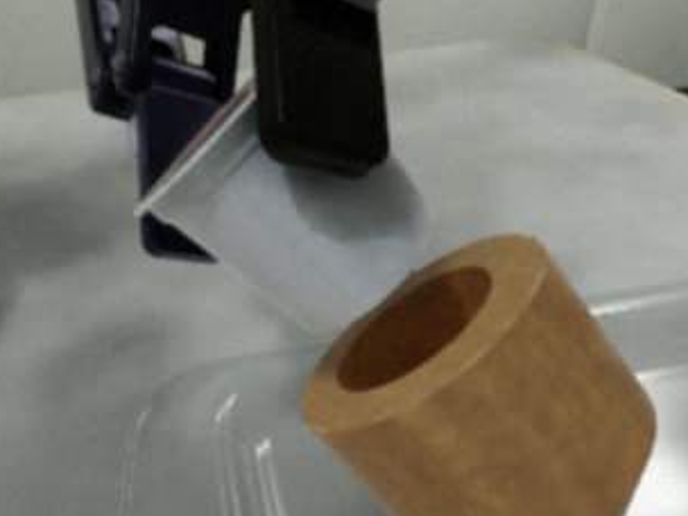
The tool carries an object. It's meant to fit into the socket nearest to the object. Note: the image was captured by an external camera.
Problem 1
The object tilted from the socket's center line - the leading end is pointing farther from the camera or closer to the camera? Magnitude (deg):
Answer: 6 degrees farther
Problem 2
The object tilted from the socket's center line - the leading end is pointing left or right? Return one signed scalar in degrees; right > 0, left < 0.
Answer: 4
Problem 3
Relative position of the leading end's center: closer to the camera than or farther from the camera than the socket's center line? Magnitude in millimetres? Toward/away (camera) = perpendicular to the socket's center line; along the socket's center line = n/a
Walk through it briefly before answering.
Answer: Leading end at [366, 270], socket at [409, 327]
Gap along the axis ≈ 17.1 mm
Pushed straight in, it lands at [413, 328]
Its miss has a component of 3.4 px closer to the camera
Scale that way ≈ 1.62 px/mm
Offset = 3.4 / 1.62 = 2.1 mm
Answer: 2.1 mm closer
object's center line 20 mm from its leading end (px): [304, 204]
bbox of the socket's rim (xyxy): [337, 266, 491, 392]
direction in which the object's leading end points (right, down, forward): [0.70, 0.63, 0.33]
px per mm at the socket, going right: 4.5
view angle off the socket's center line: 69 degrees
